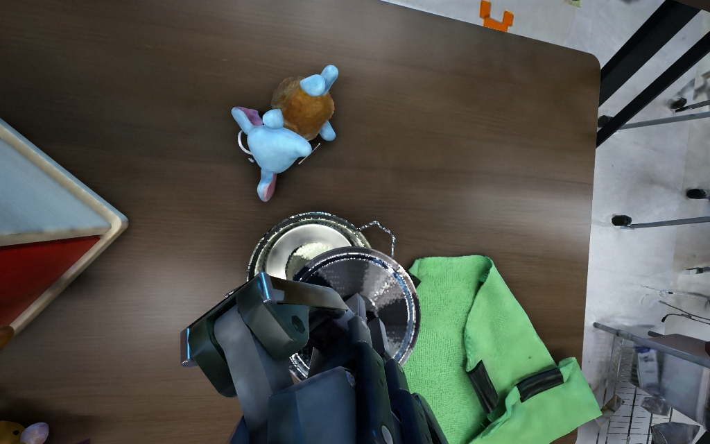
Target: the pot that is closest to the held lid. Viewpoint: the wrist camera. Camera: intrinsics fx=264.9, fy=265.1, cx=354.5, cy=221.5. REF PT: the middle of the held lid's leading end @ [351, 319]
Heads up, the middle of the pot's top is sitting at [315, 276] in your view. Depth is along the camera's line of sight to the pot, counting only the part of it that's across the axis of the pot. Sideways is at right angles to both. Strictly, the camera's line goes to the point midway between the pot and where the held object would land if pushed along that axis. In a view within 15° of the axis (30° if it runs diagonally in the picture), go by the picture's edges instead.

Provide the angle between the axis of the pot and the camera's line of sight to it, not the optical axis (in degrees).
13

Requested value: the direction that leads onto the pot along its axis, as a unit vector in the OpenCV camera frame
[-0.22, -0.01, 0.98]

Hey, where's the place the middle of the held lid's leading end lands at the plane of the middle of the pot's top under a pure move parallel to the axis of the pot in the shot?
[343, 304]

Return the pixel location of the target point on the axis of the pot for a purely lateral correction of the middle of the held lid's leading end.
[319, 287]

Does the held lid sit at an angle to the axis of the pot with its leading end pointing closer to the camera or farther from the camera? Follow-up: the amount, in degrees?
3° farther

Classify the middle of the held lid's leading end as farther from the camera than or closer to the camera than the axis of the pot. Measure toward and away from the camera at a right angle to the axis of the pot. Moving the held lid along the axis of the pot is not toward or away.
farther

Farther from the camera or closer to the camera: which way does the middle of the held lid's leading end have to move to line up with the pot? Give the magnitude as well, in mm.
29.5 mm closer

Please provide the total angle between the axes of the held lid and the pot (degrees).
3
